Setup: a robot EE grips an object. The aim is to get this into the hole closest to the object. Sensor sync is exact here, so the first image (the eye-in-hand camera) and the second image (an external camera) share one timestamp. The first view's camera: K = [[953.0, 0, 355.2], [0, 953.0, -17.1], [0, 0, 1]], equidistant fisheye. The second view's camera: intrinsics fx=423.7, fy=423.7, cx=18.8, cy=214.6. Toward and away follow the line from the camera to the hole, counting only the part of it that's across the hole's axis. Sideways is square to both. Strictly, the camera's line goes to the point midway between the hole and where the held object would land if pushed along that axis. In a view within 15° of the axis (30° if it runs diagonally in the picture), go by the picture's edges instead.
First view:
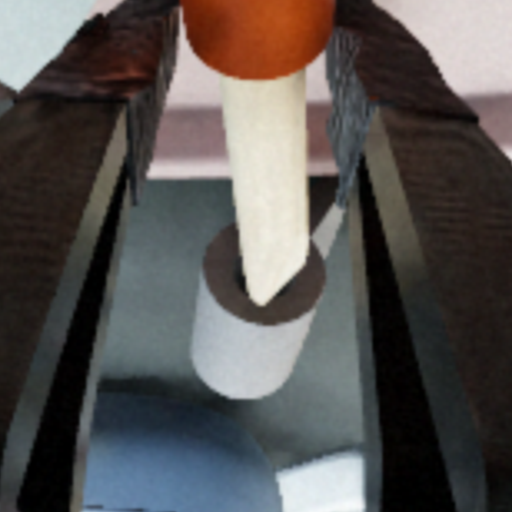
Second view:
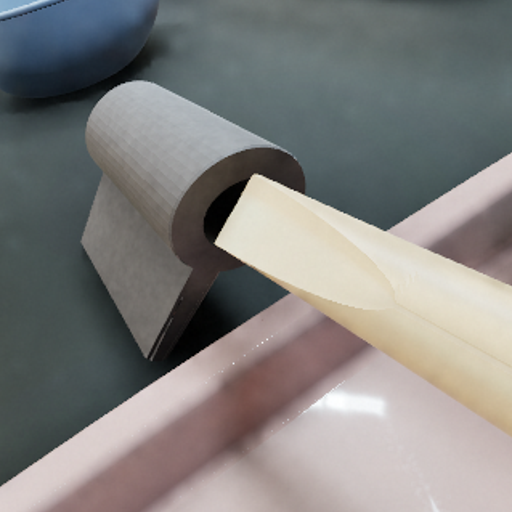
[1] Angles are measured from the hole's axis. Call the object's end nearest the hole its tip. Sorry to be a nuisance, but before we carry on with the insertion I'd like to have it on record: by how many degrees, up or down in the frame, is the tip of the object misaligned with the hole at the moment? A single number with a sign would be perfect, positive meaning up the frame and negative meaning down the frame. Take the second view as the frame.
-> -8°
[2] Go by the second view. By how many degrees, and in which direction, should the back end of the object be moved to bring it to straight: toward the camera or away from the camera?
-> 5°, toward the camera
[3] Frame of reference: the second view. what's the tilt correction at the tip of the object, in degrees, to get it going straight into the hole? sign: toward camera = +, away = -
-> -5°
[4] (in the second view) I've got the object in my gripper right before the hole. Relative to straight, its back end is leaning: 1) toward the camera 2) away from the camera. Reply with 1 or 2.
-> 2
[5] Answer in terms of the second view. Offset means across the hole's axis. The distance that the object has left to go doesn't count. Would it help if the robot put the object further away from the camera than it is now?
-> Yes
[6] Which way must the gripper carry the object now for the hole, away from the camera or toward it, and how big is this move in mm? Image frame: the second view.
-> Away from the camera, 4.3 mm.
